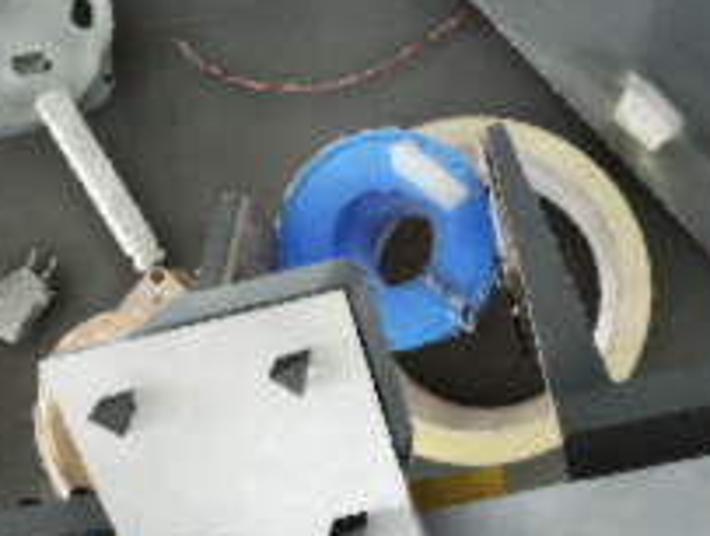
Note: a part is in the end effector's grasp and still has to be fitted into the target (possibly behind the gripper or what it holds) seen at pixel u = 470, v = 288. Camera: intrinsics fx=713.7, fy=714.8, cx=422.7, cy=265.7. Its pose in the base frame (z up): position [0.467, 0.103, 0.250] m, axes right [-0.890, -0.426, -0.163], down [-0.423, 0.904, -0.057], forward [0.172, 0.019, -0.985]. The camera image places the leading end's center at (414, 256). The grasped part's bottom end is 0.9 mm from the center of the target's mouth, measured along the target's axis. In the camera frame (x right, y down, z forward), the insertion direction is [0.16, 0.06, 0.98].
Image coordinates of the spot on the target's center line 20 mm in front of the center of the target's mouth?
(462, 286)

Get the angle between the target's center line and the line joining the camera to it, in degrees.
5.8°

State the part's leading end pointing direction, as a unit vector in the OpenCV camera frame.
[0.15, 0.07, 0.99]

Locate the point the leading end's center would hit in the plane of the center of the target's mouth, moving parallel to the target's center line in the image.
(415, 256)

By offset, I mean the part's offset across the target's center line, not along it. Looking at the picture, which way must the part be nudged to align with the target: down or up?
Down

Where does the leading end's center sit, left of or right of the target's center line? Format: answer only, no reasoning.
Left

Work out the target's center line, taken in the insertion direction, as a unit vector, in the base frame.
[0.00, 0.00, -1.00]

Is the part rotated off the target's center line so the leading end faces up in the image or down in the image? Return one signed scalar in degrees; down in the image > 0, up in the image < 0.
0.9

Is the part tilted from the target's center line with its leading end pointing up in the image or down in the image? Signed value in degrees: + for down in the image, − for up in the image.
0.9

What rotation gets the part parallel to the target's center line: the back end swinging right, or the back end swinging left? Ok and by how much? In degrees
Left, 0.9°

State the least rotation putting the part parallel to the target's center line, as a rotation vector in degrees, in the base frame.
[-1, 0, 0]

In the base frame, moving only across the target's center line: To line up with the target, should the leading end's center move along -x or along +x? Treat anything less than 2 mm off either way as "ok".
-x
